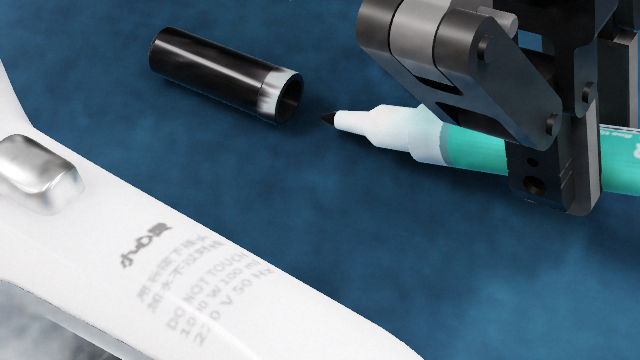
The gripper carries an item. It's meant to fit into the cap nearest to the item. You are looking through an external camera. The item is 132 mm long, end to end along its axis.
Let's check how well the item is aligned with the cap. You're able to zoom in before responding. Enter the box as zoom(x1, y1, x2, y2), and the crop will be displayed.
zoom(240, 60, 430, 250)
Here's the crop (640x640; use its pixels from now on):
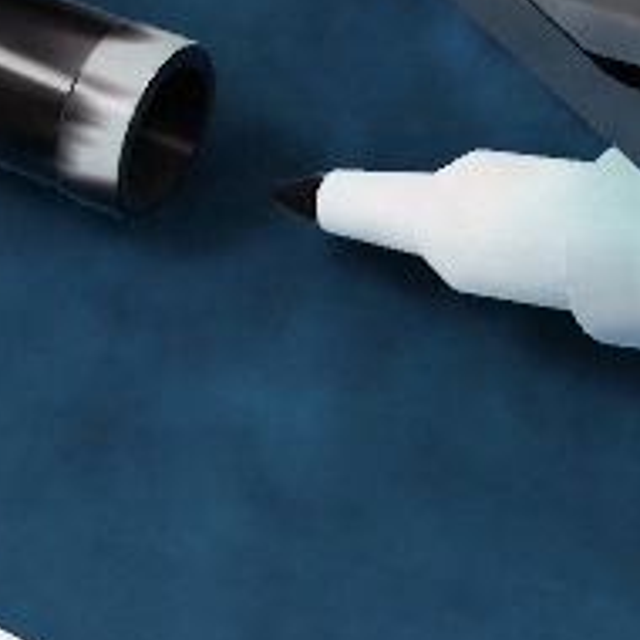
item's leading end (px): (277, 193)
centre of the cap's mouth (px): (167, 134)
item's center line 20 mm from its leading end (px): (474, 221)
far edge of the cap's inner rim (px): (195, 145)
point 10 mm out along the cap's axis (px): (269, 174)
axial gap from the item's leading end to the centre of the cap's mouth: 10.5 mm
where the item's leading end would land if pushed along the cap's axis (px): (170, 150)
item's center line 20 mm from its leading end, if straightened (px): (487, 276)
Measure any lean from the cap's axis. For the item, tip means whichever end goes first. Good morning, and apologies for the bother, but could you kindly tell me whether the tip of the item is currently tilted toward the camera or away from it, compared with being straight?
Away
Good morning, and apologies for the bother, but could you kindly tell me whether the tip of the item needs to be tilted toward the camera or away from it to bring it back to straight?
Toward
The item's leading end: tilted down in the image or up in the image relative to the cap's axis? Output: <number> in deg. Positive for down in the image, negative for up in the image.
11
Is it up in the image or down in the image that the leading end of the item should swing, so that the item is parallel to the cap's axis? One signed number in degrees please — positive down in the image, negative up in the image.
-11
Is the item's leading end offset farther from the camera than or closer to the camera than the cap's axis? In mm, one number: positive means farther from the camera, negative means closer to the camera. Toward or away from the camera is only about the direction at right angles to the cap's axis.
1.9
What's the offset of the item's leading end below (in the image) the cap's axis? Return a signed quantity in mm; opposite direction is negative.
1.2
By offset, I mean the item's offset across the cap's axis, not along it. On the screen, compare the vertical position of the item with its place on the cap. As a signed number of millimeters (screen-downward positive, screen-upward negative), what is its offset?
+1.2 mm
